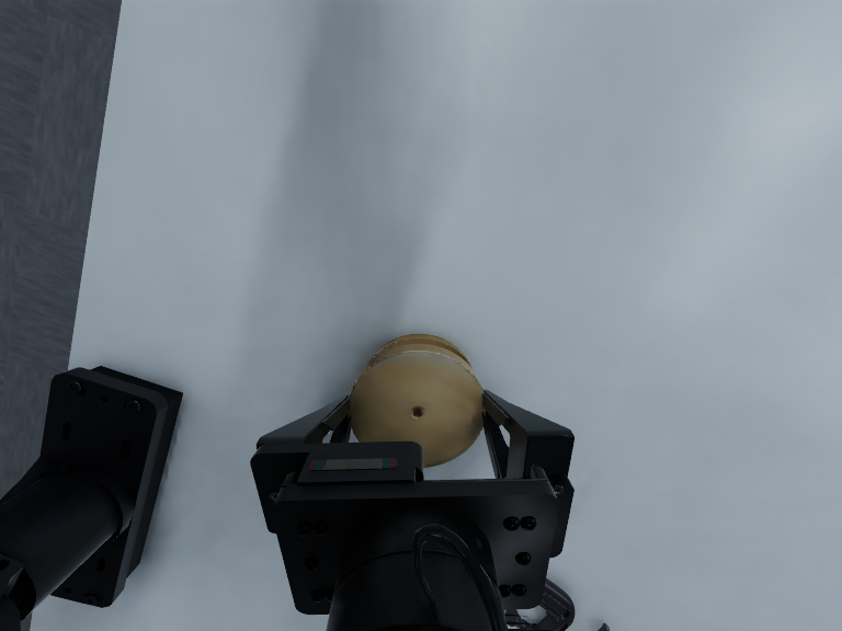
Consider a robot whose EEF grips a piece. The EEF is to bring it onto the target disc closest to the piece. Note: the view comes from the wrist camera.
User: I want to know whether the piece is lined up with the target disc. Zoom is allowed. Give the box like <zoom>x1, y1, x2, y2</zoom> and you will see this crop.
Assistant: <zoom>270, 290, 540, 560</zoom>
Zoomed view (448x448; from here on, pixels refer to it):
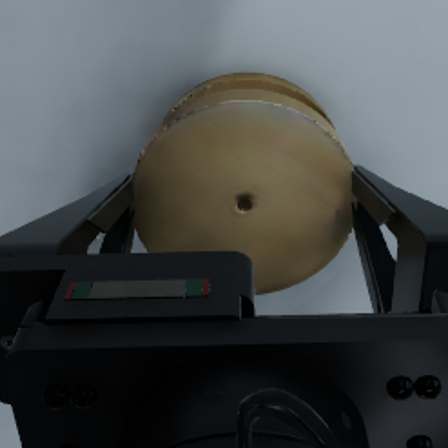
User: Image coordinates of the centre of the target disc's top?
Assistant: [247, 174]
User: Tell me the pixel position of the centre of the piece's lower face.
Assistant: [244, 188]
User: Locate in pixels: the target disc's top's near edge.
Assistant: [244, 78]
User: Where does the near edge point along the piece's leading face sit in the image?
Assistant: [242, 88]
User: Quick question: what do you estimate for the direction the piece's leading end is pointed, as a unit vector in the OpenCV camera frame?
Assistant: [-0.02, -0.32, 0.95]
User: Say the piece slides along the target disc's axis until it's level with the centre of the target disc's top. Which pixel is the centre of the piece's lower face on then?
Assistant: [244, 165]
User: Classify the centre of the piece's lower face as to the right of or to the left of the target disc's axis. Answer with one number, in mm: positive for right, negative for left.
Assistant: -1.3
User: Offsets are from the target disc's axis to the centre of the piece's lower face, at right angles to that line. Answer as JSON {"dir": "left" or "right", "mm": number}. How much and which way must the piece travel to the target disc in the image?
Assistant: {"dir": "right", "mm": 1.3}
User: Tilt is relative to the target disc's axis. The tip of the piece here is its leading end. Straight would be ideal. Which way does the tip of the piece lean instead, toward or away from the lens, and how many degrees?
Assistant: Toward the lens, 6°
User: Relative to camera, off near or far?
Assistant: Near
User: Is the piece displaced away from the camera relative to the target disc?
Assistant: No
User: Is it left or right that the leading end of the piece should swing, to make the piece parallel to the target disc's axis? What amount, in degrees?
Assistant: 0°
